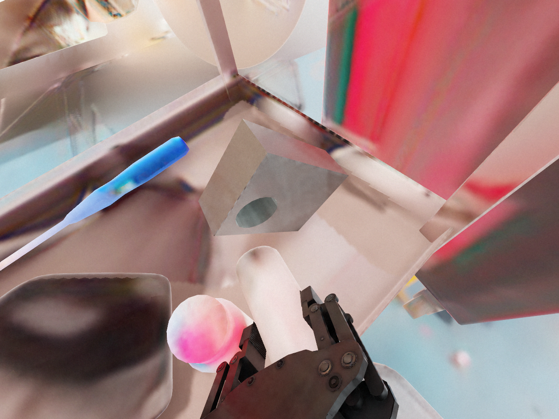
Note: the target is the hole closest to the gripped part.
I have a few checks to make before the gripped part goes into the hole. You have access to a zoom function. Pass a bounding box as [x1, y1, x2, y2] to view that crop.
[110, 160, 350, 400]
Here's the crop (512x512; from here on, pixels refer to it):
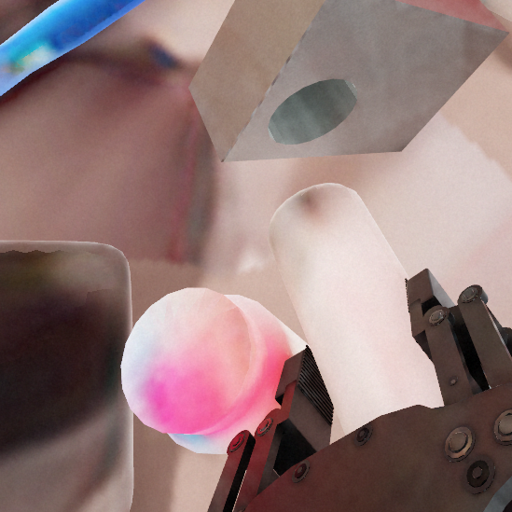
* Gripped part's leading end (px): [312, 215]
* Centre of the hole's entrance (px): [314, 113]
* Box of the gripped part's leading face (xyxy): [267, 181, 354, 246]
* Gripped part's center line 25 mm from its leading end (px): [338, 266]
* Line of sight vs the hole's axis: 59 deg
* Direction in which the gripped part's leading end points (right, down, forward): [-0.44, -0.60, 0.67]
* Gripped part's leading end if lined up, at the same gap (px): [352, 178]
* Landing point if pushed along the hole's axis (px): [278, 149]
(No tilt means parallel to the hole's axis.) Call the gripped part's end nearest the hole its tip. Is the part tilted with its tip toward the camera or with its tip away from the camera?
It's tilted 13° with its tip away from the camera.
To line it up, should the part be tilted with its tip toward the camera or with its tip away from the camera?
Tilt it 13° with its tip toward the camera.
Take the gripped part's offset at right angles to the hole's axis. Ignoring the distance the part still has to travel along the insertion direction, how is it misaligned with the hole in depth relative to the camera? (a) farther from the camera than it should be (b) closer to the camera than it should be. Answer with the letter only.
a
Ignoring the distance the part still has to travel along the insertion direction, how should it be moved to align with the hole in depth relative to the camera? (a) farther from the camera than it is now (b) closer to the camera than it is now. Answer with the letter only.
b
